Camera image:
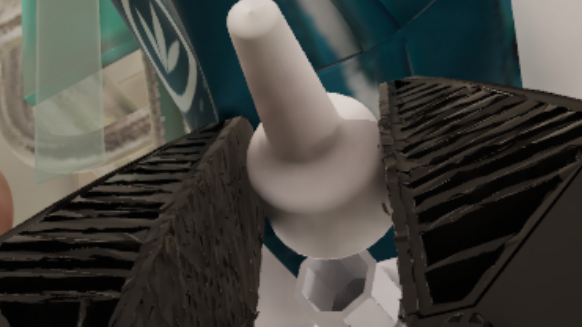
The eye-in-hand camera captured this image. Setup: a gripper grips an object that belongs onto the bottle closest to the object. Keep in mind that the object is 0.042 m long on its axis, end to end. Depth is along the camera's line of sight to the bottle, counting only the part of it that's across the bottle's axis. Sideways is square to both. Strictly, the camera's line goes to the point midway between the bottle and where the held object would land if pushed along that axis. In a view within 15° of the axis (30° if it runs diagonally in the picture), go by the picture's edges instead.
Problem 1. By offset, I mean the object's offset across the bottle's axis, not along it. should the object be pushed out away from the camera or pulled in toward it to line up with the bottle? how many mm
pushed out away from the camera, 7.9 mm
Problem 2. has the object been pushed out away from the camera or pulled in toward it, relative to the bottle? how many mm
pulled in toward the camera, 7.9 mm
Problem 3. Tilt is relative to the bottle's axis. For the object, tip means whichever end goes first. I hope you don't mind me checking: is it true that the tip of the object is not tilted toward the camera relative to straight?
Yes
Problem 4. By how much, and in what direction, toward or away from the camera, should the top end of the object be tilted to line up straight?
6° away from the camera
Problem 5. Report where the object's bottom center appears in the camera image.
[336, 200]
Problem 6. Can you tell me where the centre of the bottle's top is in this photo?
[335, 279]
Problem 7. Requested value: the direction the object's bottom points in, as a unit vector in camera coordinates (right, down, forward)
[0.21, 0.61, 0.76]
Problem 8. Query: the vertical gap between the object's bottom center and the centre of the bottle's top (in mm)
24.8 mm
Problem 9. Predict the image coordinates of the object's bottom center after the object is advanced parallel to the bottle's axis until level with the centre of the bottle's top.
[399, 276]
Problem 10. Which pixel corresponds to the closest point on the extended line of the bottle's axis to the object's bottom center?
[267, 206]
